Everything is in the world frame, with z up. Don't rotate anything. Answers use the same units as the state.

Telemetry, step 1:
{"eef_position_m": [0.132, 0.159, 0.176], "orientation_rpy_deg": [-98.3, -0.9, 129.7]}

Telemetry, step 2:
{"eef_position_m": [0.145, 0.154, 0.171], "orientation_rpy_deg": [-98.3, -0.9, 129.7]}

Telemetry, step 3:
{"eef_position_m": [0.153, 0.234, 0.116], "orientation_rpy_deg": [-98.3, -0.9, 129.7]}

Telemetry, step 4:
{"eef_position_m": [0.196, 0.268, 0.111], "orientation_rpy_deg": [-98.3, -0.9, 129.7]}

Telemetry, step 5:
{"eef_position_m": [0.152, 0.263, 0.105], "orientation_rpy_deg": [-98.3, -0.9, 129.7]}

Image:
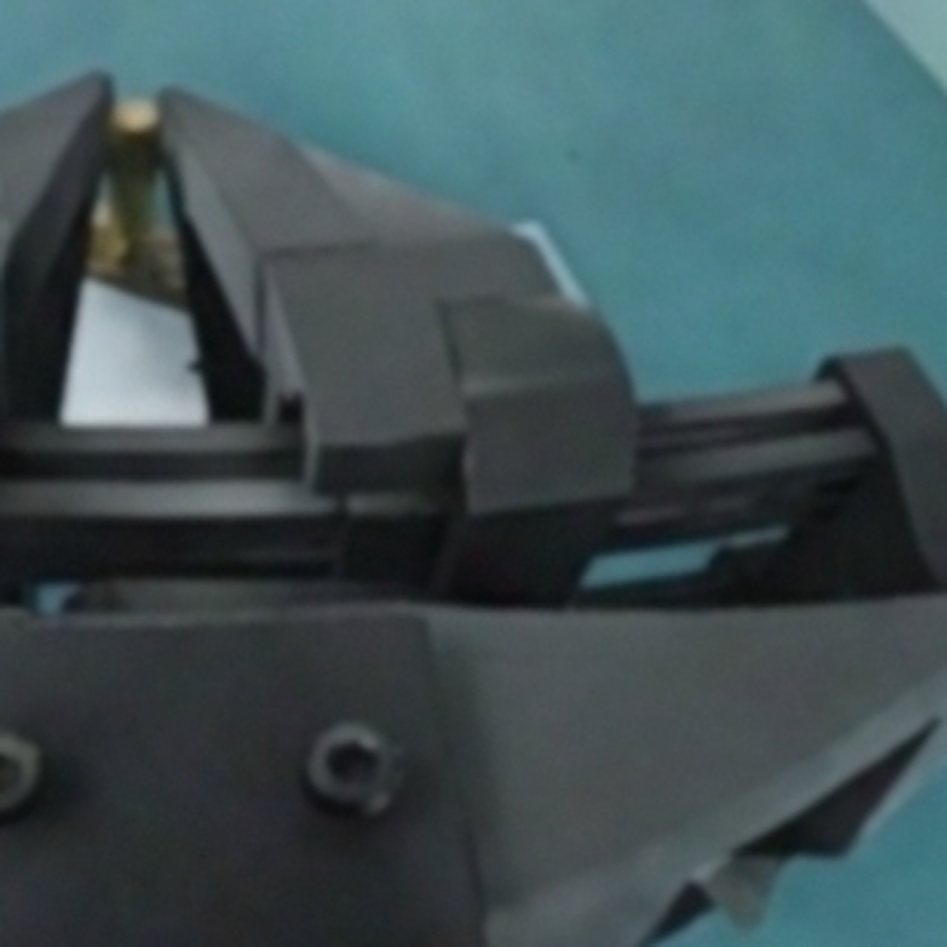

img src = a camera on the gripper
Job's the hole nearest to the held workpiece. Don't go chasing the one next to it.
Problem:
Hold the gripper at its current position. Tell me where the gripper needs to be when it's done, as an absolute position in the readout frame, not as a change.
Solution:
[0.152, 0.263, 0.105]

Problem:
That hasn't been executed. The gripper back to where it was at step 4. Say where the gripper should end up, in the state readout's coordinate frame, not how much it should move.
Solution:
[0.196, 0.268, 0.111]

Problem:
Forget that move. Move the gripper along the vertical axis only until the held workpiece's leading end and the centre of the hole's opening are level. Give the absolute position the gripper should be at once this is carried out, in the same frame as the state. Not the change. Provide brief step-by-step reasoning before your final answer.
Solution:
Now at [0.152, 0.263, 0.105]
Move by [0.000, 0.000, -0.002]
x: 0.152 + 0.000 = 0.152
y: 0.263 + 0.000 = 0.263
z: 0.105 - 0.002 = 0.103
Final answer: [0.152, 0.263, 0.103]

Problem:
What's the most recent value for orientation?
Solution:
[-98.3, -0.9, 129.7]
